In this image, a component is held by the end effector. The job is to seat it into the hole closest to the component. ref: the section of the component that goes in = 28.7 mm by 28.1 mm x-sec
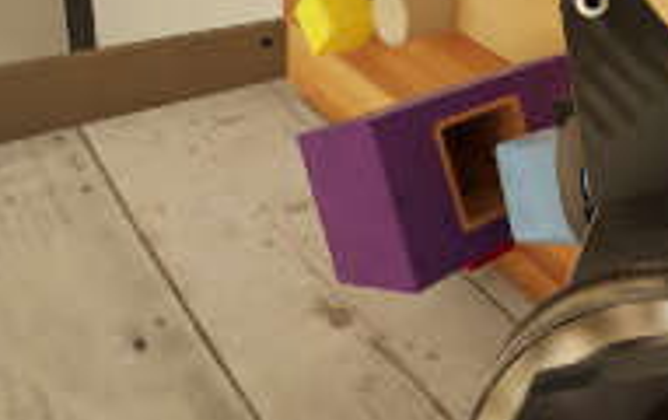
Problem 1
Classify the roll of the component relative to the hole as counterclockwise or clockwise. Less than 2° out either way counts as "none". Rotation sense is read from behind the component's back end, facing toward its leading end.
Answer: Clockwise

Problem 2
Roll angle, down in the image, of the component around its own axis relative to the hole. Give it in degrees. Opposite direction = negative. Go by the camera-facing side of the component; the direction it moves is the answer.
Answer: -6

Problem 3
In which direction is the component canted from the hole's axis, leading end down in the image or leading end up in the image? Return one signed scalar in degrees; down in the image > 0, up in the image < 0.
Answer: 0

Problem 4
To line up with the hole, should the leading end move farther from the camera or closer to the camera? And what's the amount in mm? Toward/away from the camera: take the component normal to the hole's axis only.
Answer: 1.7 mm closer

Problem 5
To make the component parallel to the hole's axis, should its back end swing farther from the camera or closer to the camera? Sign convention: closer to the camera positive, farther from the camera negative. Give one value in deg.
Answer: 3
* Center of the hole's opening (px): (491, 159)
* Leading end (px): (534, 182)
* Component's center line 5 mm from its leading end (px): (547, 181)
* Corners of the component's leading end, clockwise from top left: (490, 145), (556, 125), (575, 215), (510, 245)
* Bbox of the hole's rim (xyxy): [440, 101, 538, 224]
